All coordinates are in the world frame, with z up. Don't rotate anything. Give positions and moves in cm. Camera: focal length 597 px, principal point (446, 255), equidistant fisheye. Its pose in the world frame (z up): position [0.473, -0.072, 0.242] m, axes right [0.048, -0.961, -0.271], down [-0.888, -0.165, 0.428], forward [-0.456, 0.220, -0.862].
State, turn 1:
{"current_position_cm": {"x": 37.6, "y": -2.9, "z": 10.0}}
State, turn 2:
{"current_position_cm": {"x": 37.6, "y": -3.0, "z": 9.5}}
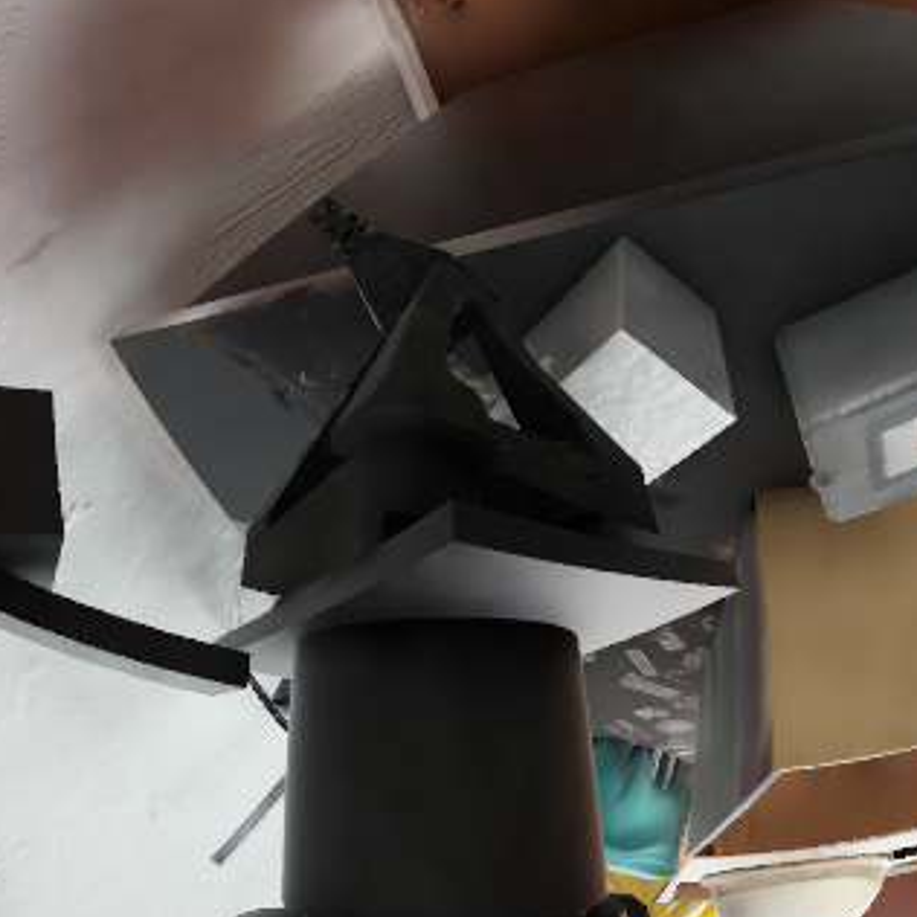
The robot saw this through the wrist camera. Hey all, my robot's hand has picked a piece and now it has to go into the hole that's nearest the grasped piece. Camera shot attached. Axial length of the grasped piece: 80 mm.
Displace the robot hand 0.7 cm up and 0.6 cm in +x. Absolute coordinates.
{"x": 38.2, "y": -3.0, "z": 10.2}
